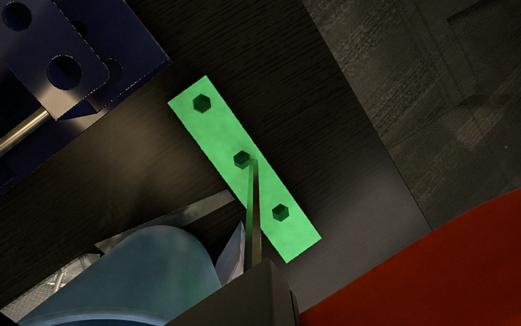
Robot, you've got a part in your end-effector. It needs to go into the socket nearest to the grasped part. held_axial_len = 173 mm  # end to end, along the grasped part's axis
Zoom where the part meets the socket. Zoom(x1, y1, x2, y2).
zoom(200, 120, 300, 220)
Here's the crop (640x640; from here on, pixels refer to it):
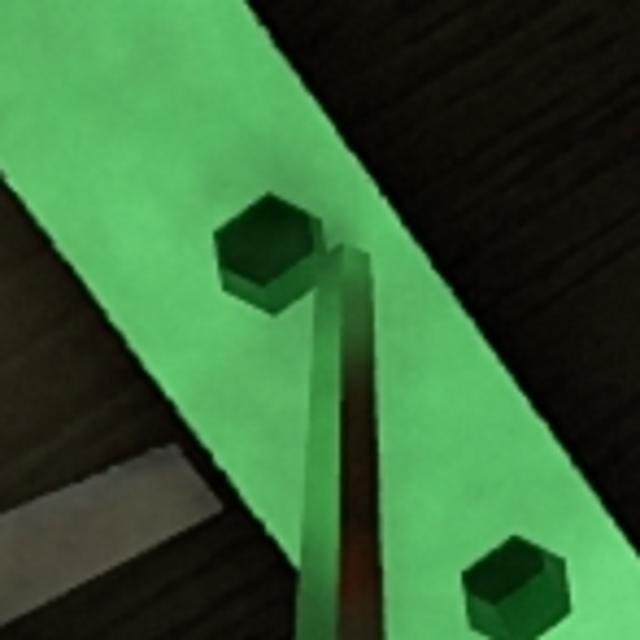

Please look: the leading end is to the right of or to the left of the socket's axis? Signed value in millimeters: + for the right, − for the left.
5.4

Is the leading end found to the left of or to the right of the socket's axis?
Right

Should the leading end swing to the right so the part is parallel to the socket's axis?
No

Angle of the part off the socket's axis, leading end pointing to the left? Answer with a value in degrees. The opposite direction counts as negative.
-4

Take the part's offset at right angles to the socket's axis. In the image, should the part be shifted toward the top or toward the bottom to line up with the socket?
Toward the top

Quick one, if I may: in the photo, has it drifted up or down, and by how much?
Down, 1.2 mm

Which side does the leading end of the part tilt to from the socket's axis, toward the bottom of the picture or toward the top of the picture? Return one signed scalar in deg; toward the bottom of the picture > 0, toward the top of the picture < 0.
-1
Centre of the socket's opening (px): (271, 254)
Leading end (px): (344, 269)
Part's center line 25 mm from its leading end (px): (358, 338)
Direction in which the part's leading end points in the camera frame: [-0.05, -0.18, 0.98]

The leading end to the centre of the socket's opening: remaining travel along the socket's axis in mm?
Unclear when looking along the axis: roughly 0 to 13 mm. A look from the side would help.
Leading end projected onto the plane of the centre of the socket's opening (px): (344, 268)
